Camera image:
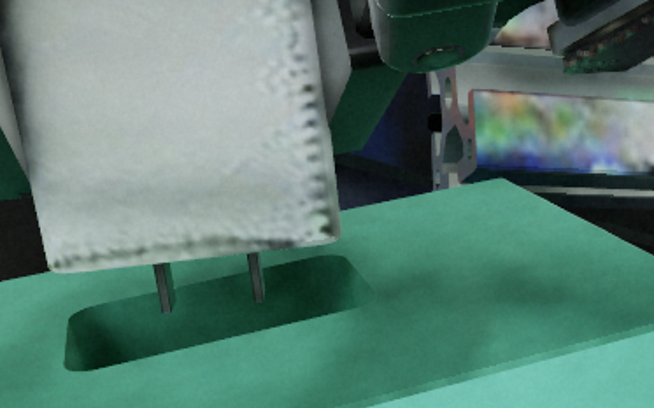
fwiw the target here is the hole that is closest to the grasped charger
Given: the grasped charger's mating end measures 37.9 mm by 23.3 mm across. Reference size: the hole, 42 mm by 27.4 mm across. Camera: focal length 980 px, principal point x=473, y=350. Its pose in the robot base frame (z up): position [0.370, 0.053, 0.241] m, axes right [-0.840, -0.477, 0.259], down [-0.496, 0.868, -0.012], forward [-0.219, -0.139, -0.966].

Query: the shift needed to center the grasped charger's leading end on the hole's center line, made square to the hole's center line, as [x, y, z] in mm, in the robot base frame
[-0.2, -0.4, -0.3]
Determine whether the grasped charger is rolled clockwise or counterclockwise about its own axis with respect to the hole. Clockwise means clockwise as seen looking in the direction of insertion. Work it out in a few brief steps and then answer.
Across its leading end, its midline runs from x=164, y=308 to x=264, y=296
Matched to the hole, that would run from x=164, y=310 to x=264, y=294
So it's rolled about 10° clockwise
Final answer: clockwise
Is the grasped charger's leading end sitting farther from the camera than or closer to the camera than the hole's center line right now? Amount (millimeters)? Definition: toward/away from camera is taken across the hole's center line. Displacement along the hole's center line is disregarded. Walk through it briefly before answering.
Leading end at x=215, y=302, hole at x=218, y=306
Gap along the axis ≈ 0.8 mm
Pushed straight in, it lands at x=216, y=307
Its miss has a component of 0.8 px closer to the camera
Scale that way ≈ 2.23 px/mm
Offset = 0.8 / 2.23 = 0.4 mm
Final answer: closer, 0.4 mm
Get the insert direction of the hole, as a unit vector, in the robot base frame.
[-0.64, 0.68, -0.37]
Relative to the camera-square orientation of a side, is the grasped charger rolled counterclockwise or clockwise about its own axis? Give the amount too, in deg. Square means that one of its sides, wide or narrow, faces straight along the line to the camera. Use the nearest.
clockwise, 7°
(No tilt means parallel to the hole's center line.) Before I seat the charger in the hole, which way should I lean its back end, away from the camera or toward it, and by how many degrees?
Toward the camera, by 3 degrees.
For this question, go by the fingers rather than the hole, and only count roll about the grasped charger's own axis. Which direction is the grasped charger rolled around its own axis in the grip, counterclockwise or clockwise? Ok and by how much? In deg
clockwise, 10°
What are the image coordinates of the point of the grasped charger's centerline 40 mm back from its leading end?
x=164, y=5
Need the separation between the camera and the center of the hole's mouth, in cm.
14.5 cm
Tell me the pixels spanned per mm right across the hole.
7.2
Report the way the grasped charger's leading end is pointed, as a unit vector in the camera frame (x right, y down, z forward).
[0.07, 0.94, 0.34]
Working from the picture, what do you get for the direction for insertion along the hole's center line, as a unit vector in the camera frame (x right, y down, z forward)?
[0.12, 0.91, 0.40]
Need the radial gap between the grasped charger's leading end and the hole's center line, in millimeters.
0.5 mm
